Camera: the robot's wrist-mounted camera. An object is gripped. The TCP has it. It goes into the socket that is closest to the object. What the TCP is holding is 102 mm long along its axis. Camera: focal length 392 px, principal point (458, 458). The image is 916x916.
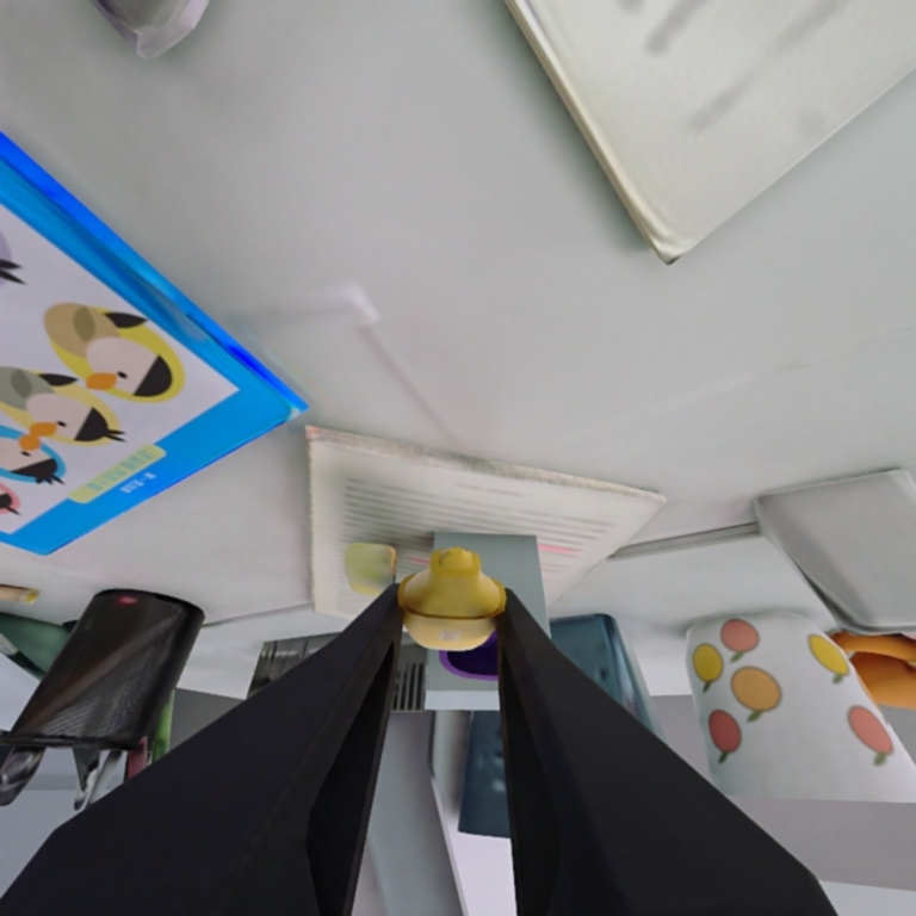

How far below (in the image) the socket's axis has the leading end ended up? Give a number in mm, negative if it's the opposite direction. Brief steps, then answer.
Leading end at (448, 633), socket at (487, 650)
Gap along the axis ≈ 9.5 mm
Pushed straight in, it lands at (446, 640)
Its miss has a component of 9.6 px up in the image
Scale that way ≈ 2.7 px/mm
Offset = 9.6 / 2.7 = 3.6 mm
=> -3.6

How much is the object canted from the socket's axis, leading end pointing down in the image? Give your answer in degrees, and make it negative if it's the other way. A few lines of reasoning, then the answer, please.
Leading end at (448, 633)
50 mm back along its center line: (450, 609)
If it were straight, that would be at (458, 585)
The difference has a component of 24.2 px down in the image
At about 3.6 px/mm, that's 24.2 / 3.6 = 6.7 mm
Its back end leans asin(6.7 / 50) = 8° that way, so its leading end points up in the image
=> -8

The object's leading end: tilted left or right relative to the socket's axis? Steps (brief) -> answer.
Leading end at (448, 633)
50 mm back along its center line: (450, 609)
If it were straight, that would be at (458, 585)
The difference has a component of 8.1 px left
At about 3.58 px/mm, that's 8.1 / 3.58 = 2.3 mm
Its back end leans asin(2.3 / 50) = 3° that way, so its leading end points right
=> right
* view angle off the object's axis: 7 degrees
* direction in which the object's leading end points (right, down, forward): [-0.03, 0.52, 0.86]
